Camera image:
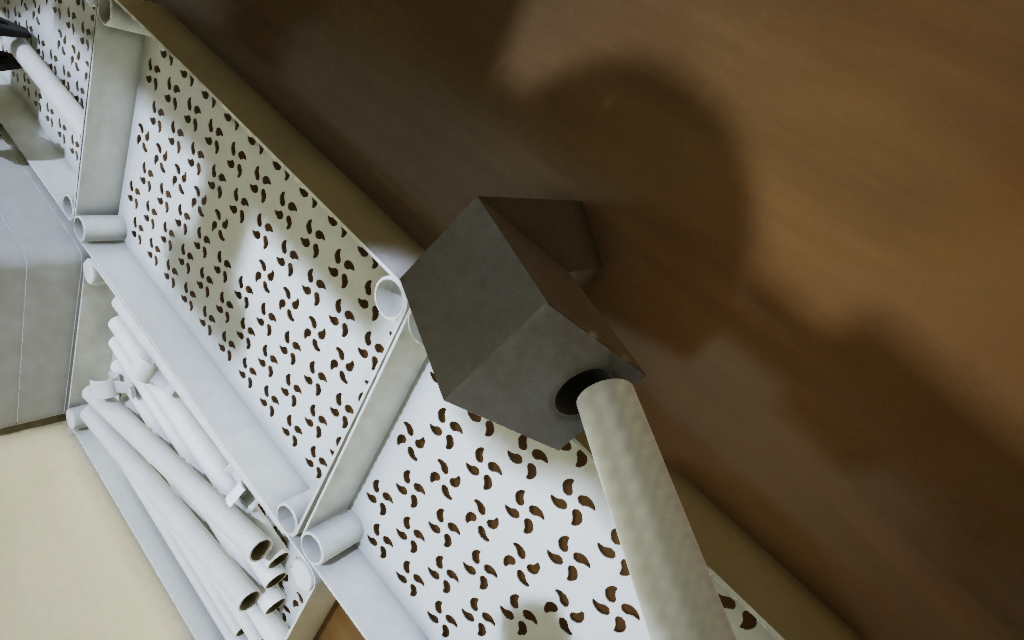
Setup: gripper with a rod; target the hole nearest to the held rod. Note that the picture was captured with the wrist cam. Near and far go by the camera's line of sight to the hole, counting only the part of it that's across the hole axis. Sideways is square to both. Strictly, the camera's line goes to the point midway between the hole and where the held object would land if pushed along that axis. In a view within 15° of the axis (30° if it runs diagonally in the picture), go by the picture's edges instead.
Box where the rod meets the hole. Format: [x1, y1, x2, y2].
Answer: [520, 290, 790, 560]
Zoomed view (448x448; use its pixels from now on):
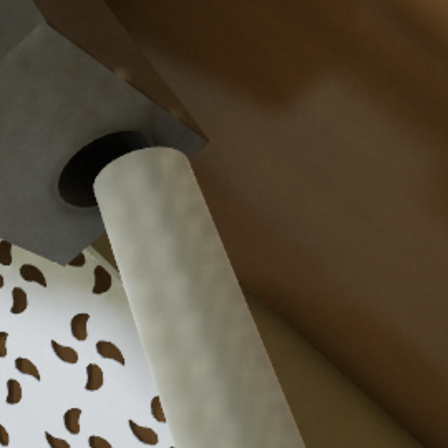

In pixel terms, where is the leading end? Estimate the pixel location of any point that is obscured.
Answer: [141, 177]

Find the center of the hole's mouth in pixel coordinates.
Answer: [106, 170]

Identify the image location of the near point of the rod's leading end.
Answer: [126, 153]

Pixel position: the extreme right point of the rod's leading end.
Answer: [187, 158]

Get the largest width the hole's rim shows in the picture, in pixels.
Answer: 107 px

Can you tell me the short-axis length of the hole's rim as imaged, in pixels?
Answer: 62 px

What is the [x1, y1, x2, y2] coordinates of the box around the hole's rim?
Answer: [57, 130, 154, 207]

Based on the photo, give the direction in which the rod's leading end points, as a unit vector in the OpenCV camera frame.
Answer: [-0.18, -0.73, 0.66]

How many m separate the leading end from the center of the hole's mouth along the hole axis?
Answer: 0.0048 m

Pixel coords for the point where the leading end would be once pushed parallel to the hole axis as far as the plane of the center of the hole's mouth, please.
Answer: [128, 157]

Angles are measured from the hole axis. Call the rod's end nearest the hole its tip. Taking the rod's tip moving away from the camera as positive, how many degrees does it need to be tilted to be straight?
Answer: 2°

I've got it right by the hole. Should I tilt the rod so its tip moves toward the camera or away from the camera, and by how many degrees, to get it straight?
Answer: Tip away from the camera, 2°

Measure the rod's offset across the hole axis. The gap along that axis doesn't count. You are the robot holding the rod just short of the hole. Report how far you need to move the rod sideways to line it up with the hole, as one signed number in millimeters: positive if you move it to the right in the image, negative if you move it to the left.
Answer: -4.5 mm

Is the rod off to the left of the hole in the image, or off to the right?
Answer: It's off to the right.

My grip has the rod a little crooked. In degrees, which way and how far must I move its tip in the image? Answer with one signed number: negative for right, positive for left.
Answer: 12°

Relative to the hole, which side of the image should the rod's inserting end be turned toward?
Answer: Left
